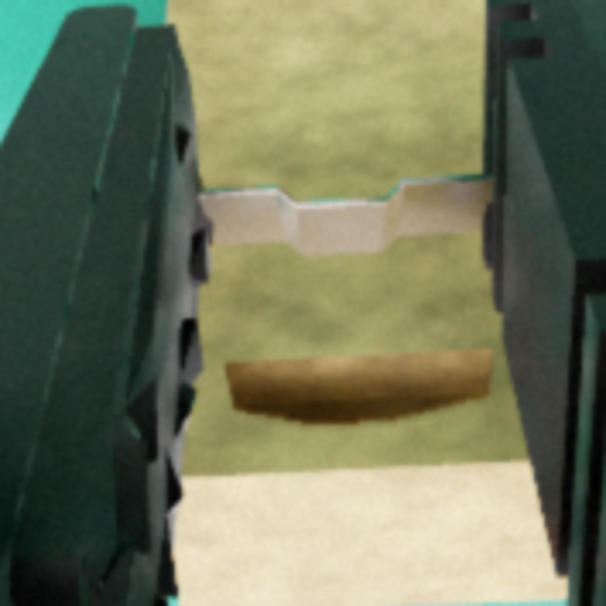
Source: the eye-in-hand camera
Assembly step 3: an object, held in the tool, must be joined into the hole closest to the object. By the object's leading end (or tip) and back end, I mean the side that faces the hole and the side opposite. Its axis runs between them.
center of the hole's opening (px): [360, 388]
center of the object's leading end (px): [353, 226]
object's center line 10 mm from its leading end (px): [353, 175]
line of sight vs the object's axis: 15 deg
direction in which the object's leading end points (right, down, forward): [0.06, 0.30, 0.95]
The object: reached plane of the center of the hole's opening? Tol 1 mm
no
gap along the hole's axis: 20.9 mm
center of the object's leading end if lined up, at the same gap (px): [350, 204]
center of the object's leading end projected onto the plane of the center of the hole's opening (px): [363, 408]
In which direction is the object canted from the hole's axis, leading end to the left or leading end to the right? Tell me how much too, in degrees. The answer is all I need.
left, 1 deg
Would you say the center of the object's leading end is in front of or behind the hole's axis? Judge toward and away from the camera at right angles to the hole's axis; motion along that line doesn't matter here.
in front
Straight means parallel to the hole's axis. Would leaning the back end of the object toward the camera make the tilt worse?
Yes
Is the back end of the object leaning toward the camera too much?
Yes
